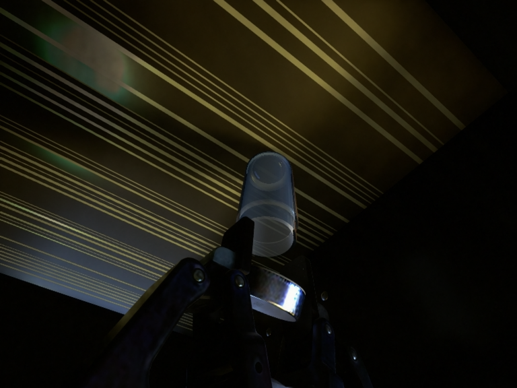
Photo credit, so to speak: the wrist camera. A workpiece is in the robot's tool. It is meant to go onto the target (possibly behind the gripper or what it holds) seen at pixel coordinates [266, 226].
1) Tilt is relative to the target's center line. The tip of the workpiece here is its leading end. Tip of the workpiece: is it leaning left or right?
Right.
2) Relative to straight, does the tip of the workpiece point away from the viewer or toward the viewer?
toward
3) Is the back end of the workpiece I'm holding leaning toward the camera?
No.
